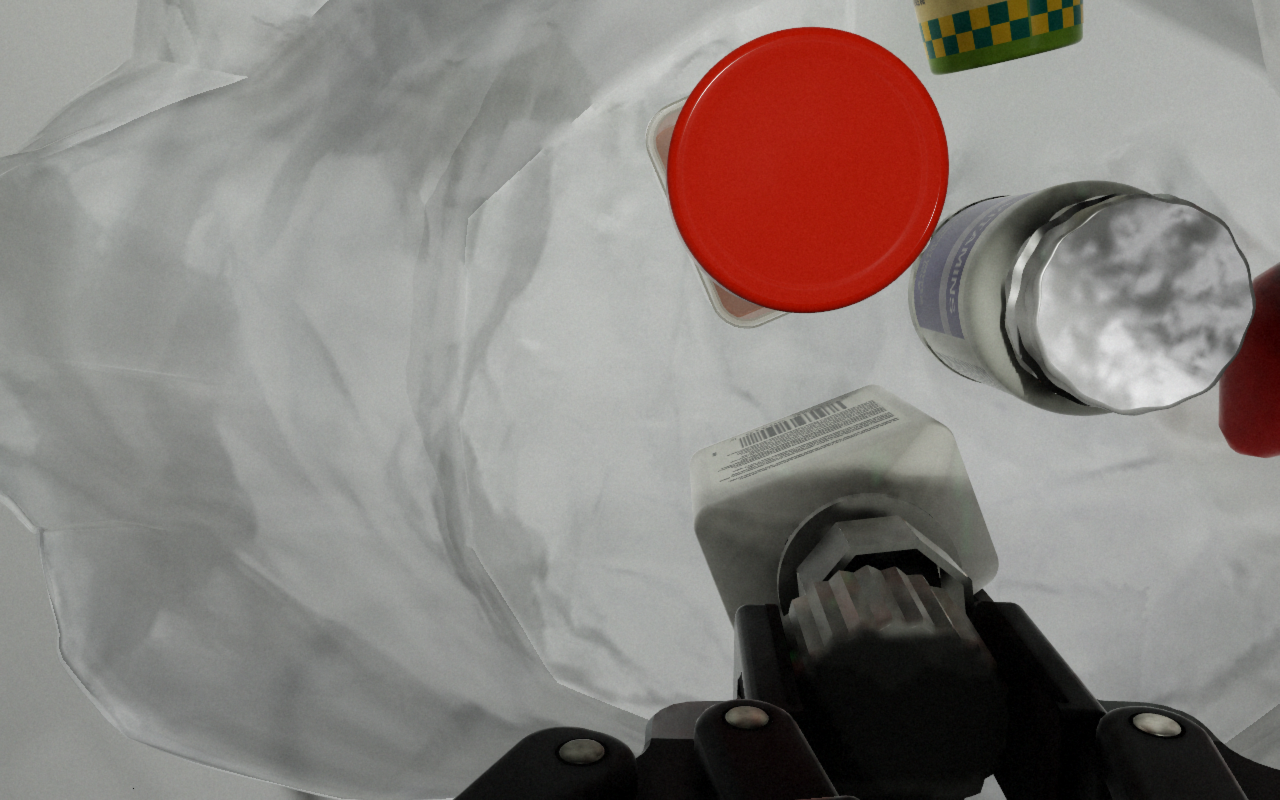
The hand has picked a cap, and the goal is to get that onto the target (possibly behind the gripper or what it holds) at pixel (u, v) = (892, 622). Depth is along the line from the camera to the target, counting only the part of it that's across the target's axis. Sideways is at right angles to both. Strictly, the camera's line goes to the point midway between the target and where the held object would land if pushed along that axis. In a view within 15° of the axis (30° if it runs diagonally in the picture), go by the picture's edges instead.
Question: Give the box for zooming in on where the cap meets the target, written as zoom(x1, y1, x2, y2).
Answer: zoom(660, 410, 1050, 800)
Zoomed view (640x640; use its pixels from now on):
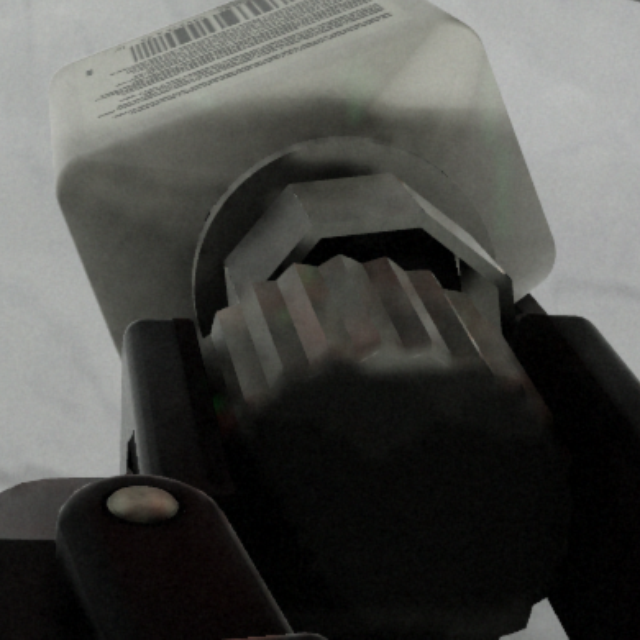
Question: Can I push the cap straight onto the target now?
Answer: No. Tilt the cap's rear end 4.2° closer to the camera, pivoting on its leading end. Shift the cap 6.1 mm right and 3.6 mm closer to the camera. Then slide it straight on.
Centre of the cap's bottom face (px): (346, 417)
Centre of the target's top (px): (382, 349)
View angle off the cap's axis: 28.2°
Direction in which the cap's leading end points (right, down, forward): [0.02, -0.21, 0.98]
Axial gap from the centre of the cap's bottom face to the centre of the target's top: 2.0 mm
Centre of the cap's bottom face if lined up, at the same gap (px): (386, 356)
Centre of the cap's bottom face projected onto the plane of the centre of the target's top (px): (342, 409)
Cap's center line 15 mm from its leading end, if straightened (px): (378, 483)
